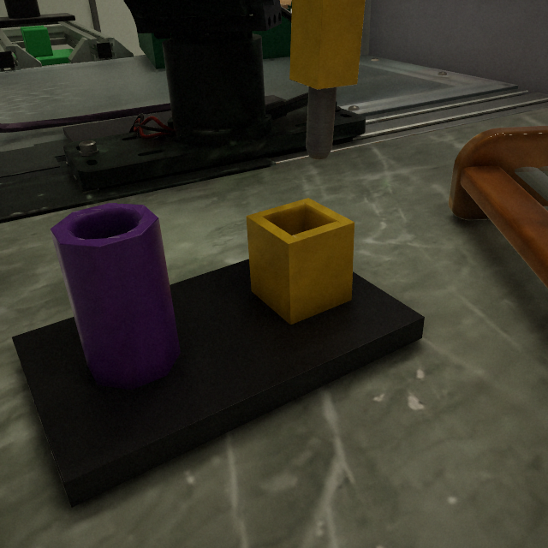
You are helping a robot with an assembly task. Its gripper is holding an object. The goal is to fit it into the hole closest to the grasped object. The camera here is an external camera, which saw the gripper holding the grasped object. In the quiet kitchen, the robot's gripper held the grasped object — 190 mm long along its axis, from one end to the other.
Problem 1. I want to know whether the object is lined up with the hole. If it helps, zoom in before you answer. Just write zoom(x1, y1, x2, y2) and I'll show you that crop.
zoom(210, 50, 470, 310)
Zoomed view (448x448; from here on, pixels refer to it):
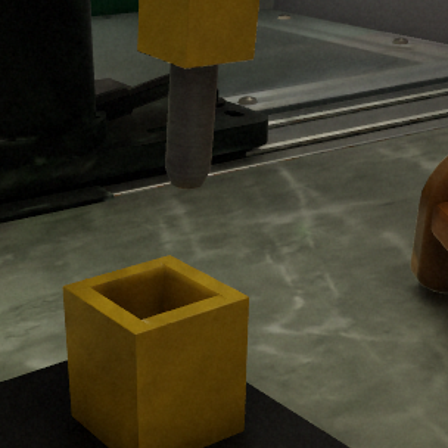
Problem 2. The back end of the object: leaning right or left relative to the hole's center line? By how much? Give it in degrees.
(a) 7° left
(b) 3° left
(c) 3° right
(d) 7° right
c
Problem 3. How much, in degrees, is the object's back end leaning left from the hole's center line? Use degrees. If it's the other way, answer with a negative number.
-3
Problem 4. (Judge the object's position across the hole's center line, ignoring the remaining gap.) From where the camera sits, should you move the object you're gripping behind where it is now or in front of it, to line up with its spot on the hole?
Behind
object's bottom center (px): (186, 184)
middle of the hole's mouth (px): (153, 290)
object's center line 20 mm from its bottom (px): (194, 68)
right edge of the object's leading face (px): (206, 184)
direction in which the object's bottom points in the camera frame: [-0.02, 0.85, 0.53]
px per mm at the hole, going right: 5.2
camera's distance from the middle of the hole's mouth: 18.0 cm
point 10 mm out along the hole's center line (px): (153, 241)
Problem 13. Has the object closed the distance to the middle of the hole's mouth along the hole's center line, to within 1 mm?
no
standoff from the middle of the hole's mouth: 22 mm
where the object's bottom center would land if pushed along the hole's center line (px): (186, 295)
